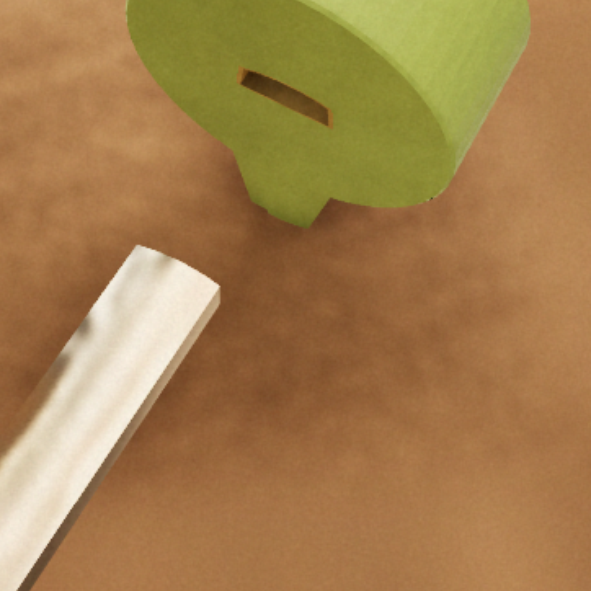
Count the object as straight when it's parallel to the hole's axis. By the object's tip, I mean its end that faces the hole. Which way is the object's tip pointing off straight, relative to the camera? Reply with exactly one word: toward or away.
away

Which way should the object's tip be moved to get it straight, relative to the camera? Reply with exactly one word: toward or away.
toward
